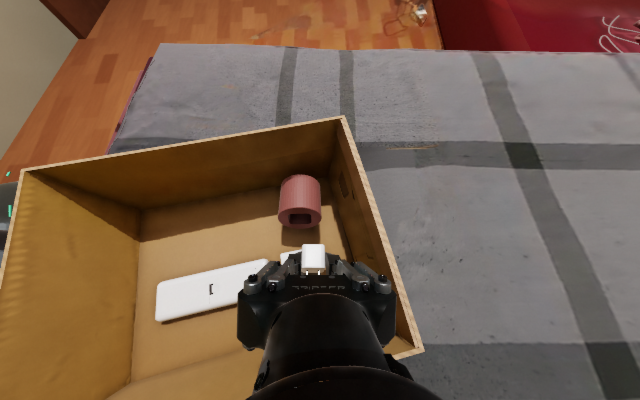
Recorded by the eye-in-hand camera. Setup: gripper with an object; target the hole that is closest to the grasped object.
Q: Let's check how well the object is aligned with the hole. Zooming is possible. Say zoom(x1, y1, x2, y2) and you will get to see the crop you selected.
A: zoom(260, 190, 360, 290)
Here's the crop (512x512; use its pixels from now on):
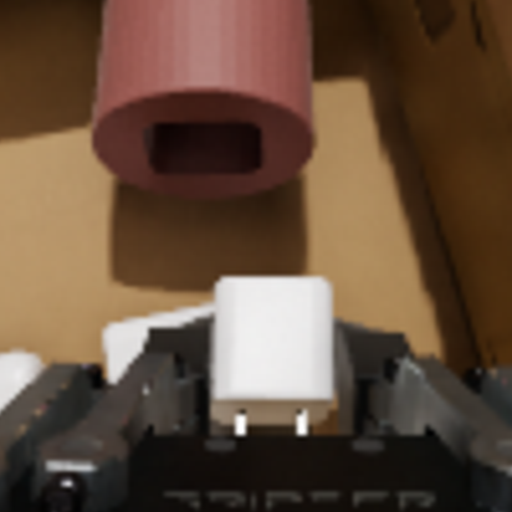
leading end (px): x=271, y=291
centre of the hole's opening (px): x=204, y=149
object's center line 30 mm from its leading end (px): x=270, y=424
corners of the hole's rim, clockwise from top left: x=138, y=123, x=261, y=120, x=264, y=173, x=152, y=176
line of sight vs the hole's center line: 61 deg
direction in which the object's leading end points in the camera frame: [-0.01, -0.84, 0.55]
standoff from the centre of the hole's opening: 32.2 mm
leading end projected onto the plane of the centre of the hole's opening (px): x=269, y=169

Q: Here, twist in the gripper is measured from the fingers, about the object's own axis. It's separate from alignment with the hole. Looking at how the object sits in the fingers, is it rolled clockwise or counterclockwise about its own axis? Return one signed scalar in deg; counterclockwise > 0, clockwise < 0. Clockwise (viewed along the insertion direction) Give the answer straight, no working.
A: -1

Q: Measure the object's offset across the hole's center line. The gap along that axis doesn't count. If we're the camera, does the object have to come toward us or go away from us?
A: toward us
